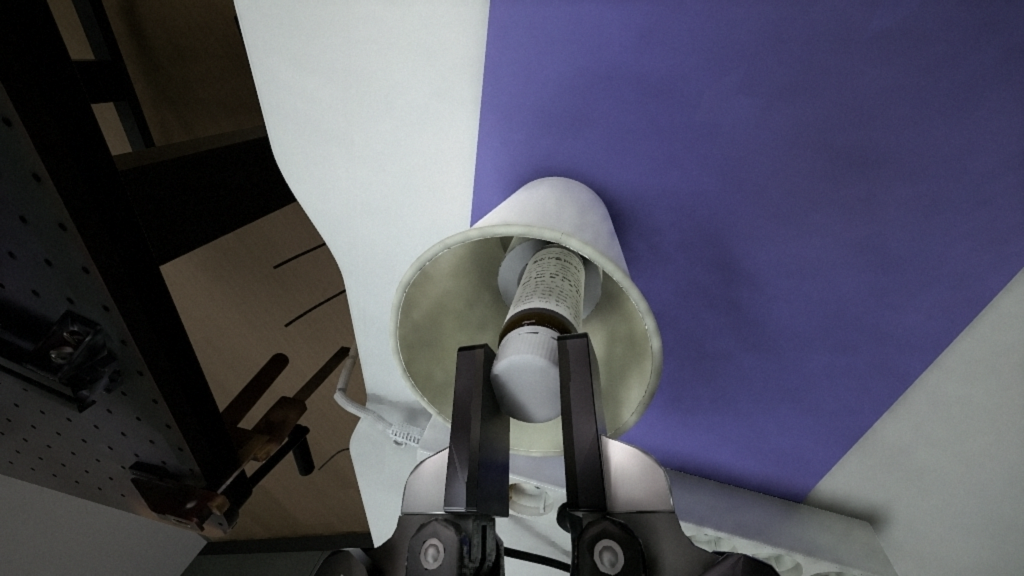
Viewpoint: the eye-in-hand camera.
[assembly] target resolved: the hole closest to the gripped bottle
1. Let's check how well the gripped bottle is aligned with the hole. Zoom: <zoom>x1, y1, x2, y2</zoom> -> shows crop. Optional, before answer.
<zoom>430, 150, 730, 450</zoom>
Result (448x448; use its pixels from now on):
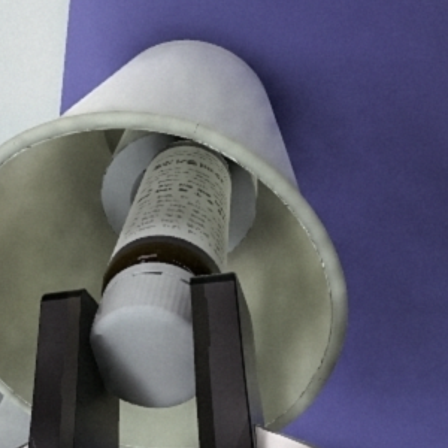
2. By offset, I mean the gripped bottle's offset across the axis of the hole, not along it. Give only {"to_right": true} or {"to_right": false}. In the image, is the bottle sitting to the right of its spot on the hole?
{"to_right": true}
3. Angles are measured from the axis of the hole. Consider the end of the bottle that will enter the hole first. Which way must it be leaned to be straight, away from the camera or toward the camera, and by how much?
Toward the camera, 5°
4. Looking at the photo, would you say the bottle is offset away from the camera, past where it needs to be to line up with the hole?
No
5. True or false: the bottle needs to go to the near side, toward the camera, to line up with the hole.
False
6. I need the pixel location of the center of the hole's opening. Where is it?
[176, 203]
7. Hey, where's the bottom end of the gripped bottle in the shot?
[188, 178]
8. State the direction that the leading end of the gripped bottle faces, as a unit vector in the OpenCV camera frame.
[0.19, -0.42, 0.89]
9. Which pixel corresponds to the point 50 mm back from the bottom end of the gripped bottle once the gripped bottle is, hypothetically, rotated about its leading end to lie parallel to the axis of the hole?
[163, 287]
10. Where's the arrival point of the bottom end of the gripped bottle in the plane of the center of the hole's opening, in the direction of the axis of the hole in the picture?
[189, 173]
